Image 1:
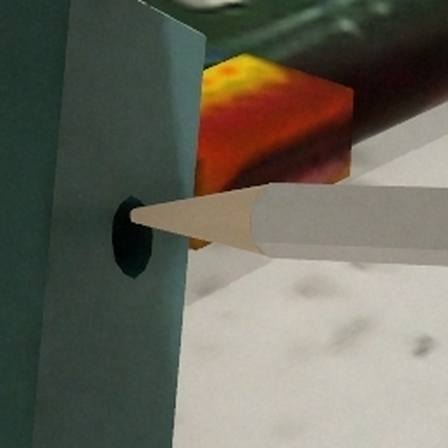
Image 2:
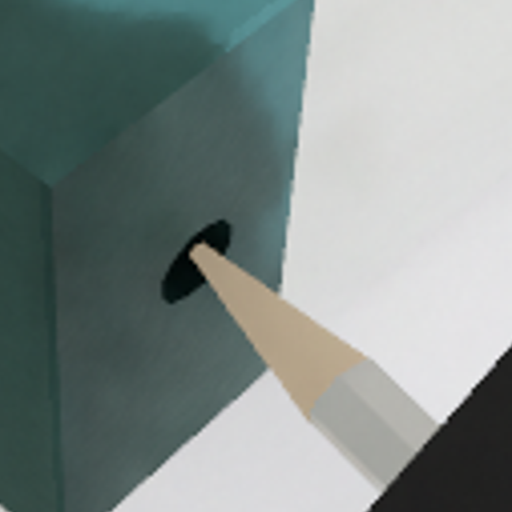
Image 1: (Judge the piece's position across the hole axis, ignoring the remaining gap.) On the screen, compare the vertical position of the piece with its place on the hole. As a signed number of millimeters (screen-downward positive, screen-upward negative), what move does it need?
+1.8 mm
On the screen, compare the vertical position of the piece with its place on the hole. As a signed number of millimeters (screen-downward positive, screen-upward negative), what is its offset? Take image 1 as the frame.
-1.8 mm
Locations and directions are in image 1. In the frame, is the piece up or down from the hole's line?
It's up from the line in the frame.
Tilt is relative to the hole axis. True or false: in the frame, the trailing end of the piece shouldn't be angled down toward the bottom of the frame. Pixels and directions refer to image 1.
True
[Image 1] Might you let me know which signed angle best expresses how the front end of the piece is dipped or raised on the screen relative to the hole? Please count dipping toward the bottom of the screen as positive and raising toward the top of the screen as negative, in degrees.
-2°
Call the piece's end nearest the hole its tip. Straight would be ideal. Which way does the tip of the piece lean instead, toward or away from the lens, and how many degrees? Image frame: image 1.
Away from the lens, 7°
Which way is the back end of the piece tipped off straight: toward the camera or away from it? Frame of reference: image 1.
The back end is tipped toward the camera.
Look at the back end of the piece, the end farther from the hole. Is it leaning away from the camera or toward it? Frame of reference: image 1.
Toward it
